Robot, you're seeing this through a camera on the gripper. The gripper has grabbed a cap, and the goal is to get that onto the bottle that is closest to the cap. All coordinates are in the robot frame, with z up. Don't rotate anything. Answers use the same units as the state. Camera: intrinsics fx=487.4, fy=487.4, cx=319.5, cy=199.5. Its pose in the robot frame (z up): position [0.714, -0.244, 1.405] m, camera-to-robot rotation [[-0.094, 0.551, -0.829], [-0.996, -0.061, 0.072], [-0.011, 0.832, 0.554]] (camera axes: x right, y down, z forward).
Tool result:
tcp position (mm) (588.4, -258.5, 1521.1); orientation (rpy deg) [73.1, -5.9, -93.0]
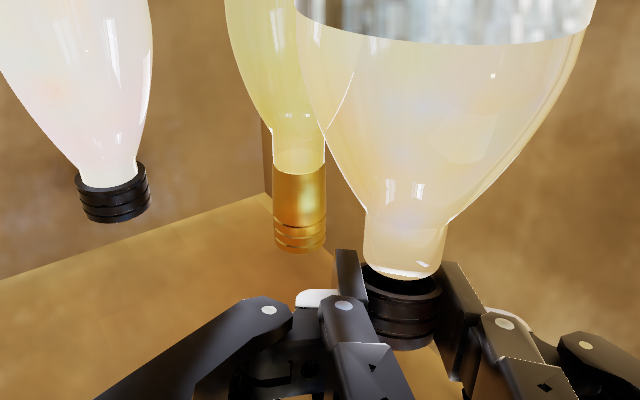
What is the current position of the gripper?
(588.4, -258.5, 1521.1)
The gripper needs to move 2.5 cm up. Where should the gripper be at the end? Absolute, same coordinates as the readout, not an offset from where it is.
(588.4, -258.5, 1546.1)
